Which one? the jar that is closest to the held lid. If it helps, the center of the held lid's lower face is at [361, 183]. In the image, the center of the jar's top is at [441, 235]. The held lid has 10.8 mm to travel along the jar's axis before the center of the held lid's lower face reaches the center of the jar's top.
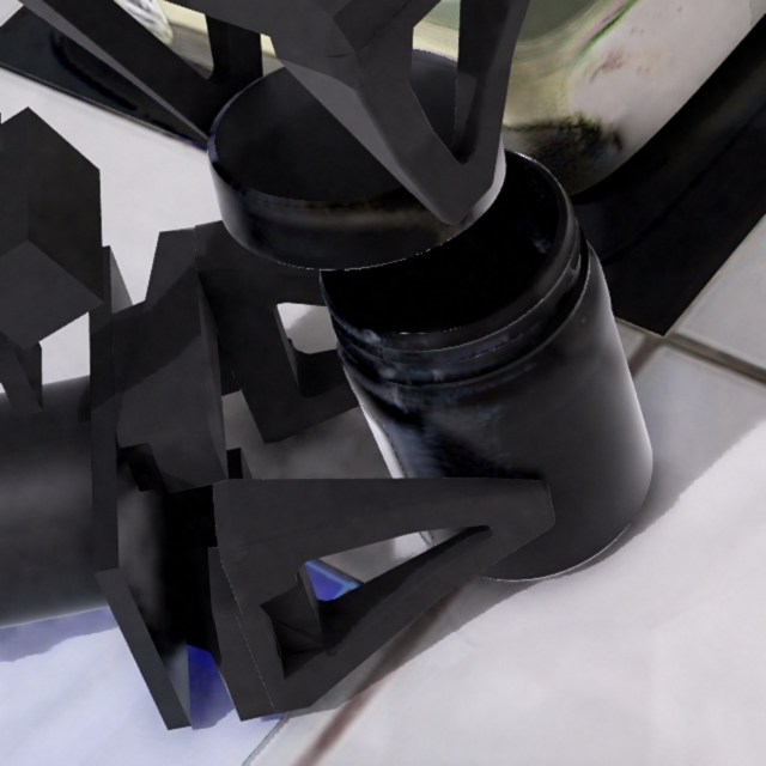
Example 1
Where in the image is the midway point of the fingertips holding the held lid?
[351, 166]
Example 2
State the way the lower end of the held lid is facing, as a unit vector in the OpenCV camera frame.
[0.15, 0.76, 0.63]
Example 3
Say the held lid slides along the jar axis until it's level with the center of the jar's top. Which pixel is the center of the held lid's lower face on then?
[375, 216]
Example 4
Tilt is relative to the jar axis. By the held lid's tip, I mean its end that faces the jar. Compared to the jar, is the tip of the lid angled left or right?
Left.
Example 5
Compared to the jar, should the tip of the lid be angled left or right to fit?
Right.
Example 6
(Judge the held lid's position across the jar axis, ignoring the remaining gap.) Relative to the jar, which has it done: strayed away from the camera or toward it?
away
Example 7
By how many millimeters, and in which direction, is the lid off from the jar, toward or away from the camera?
13 mm away from the camera
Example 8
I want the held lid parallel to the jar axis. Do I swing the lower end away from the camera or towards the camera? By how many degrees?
8 deg away
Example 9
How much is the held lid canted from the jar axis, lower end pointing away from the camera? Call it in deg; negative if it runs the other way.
-8
